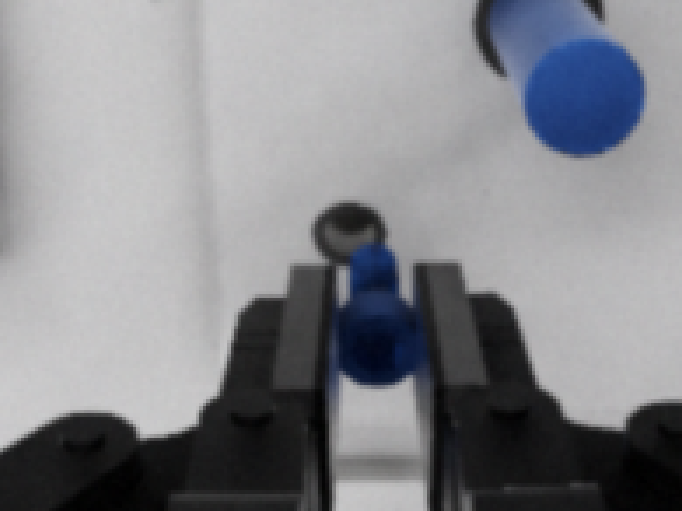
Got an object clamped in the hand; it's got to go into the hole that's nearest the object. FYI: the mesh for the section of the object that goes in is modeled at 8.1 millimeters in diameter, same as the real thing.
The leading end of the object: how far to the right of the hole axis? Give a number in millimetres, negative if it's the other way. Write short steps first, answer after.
Leading end at x=373, y=264, hole at x=349, y=235
Gap along the axis ≈ 7.4 mm
Pushed straight in, it lands at x=373, y=245
Its miss has a component of 23.5 px right
Scale that way ≈ 5.74 px/mm
Offset = 23.5 / 5.74 = 4.1 mm
Answer: +4.1
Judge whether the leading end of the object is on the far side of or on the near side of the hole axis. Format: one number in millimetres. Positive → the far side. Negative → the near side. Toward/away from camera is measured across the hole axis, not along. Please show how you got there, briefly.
Leading end at x=373, y=264, hole at x=349, y=235
Gap along the axis ≈ 7.4 mm
Pushed straight in, it lands at x=373, y=245
Its miss has a component of 9.8 px to the far side
Scale that way ≈ 5.16 px/mm
Offset = 9.8 / 5.16 = 1.9 mm
Answer: +1.9
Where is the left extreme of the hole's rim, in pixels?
x=324, y=234
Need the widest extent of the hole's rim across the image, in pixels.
51 px
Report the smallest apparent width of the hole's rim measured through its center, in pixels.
45 px
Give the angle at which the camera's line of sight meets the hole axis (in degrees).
25°
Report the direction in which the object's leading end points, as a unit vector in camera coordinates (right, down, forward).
[0.00, -0.24, 0.97]
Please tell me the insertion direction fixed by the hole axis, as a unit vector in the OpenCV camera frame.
[0.01, -0.23, 0.97]
